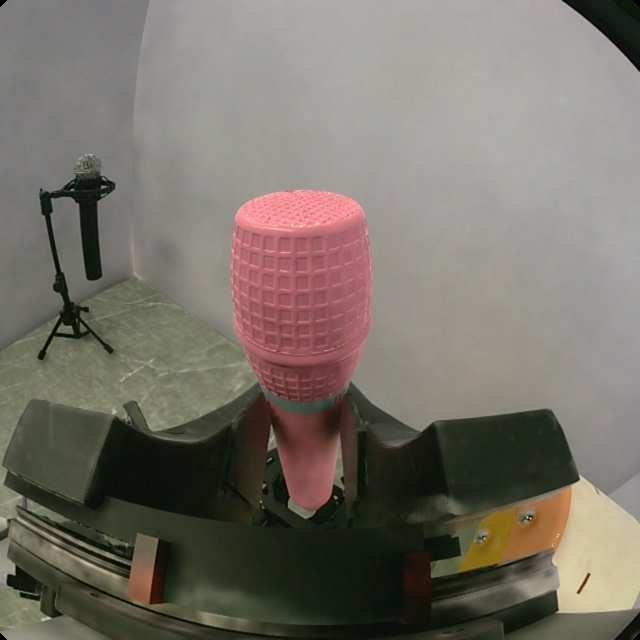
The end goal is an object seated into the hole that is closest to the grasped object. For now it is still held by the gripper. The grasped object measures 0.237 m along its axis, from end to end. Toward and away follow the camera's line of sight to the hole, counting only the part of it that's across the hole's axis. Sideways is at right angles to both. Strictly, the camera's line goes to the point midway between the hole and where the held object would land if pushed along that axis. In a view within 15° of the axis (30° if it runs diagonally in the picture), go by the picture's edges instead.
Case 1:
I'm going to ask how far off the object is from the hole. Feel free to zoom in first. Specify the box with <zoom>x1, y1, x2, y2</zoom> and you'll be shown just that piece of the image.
<zoom>250, 460, 350, 560</zoom>
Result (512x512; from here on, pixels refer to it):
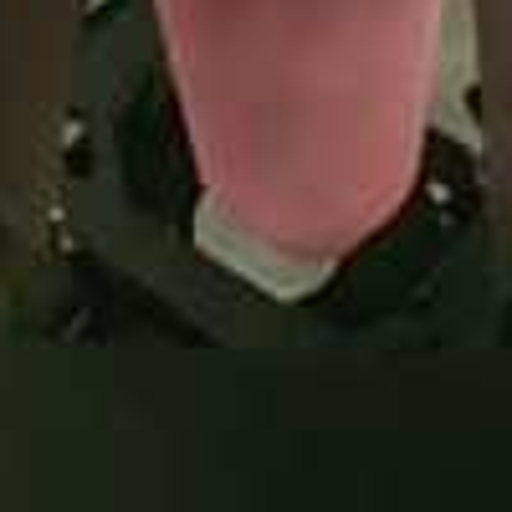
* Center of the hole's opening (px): x=270, y=226
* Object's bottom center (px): x=312, y=219
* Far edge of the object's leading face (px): x=336, y=179
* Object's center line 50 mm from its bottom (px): x=306, y=115
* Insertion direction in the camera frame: [-0.22, 0.77, 0.61]
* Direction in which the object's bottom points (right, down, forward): [-0.01, 0.78, 0.63]

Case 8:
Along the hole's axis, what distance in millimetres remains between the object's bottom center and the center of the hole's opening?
Unclear at this size: probably 6 to 37 mm. A closer look would settle it.
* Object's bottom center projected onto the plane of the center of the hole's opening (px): x=283, y=261

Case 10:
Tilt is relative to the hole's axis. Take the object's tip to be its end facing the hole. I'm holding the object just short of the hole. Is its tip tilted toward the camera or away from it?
Away from the camera.

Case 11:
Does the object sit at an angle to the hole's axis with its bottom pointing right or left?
Right

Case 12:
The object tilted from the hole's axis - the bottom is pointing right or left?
Right

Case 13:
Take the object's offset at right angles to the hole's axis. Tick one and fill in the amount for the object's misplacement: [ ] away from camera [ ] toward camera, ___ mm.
Toward camera, 4.8 mm

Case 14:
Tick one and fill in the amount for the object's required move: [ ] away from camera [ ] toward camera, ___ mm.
Away from camera, 4.8 mm

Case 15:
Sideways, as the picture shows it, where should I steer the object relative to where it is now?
Further left
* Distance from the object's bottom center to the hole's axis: 7.2 mm
